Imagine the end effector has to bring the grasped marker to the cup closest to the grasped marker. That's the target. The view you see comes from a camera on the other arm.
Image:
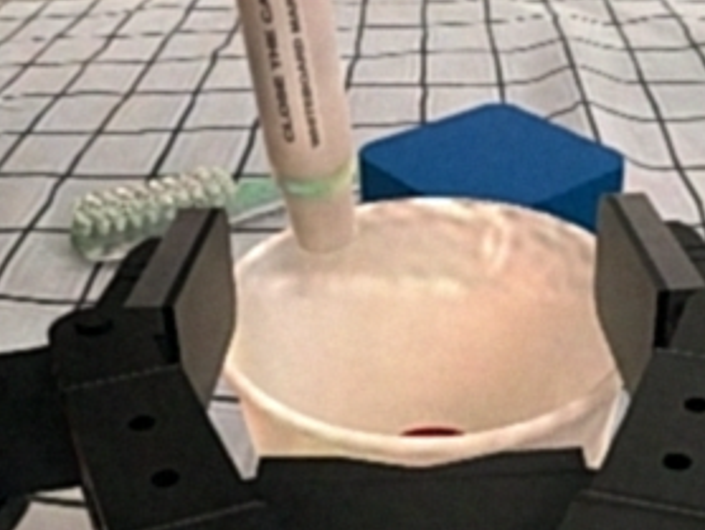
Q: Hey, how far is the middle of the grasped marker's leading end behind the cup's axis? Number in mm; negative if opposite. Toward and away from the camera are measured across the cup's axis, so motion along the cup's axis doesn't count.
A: 14.9

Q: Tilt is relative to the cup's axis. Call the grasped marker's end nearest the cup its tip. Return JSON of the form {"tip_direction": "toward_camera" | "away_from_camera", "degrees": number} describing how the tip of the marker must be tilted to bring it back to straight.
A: {"tip_direction": "toward_camera", "degrees": 3}

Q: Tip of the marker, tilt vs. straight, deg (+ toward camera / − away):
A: -3°

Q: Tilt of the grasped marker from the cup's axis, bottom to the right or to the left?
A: Right

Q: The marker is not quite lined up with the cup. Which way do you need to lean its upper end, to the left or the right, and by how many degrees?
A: To the right, 5°

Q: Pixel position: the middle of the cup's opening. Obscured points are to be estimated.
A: [428, 299]

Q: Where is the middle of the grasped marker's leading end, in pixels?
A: [326, 236]

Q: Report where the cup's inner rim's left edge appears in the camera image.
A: [222, 309]

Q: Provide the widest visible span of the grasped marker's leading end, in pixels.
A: 63 px

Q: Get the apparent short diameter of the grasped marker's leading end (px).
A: 34 px

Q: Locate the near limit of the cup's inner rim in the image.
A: [446, 438]

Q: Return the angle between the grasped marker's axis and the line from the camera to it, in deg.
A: 57°

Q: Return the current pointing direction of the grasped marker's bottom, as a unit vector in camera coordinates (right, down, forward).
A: [0.13, 0.89, 0.44]

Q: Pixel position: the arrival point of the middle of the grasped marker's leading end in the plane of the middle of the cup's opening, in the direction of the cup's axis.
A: [327, 259]
